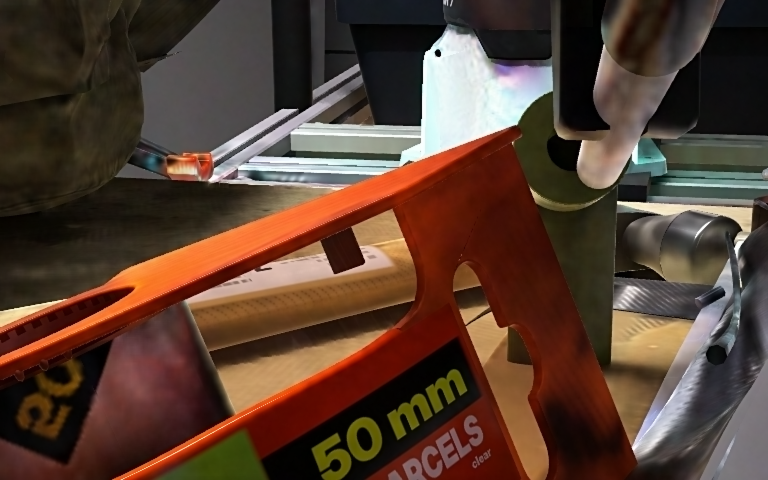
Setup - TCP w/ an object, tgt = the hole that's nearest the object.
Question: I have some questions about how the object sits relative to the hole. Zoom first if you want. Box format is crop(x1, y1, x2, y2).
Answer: crop(490, 60, 670, 240)
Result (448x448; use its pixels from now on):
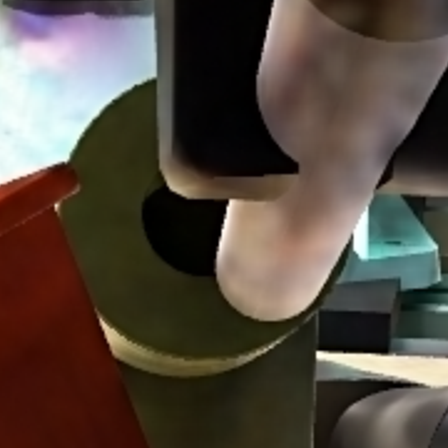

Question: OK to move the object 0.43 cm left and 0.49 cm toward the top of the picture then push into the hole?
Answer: Not yet. Tilt the object's rear end 2° right, pivoting on its leading end. Then make that move, and push it straight in.

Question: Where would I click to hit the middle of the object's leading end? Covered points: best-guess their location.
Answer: [270, 267]

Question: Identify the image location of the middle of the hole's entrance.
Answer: [205, 213]

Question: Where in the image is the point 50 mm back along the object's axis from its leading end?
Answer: [304, 177]

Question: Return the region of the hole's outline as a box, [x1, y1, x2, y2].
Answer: [142, 150, 269, 276]

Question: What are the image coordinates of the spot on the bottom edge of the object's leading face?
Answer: [270, 321]

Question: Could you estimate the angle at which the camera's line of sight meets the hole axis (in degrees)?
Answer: 7°

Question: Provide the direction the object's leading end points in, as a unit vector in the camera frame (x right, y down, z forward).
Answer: [0.12, 0.05, 0.99]

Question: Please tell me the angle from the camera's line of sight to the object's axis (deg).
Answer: 7°

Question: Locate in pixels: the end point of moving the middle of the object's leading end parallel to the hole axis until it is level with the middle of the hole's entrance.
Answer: [261, 275]

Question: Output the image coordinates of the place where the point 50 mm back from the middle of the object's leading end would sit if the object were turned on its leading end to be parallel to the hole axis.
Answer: [341, 199]
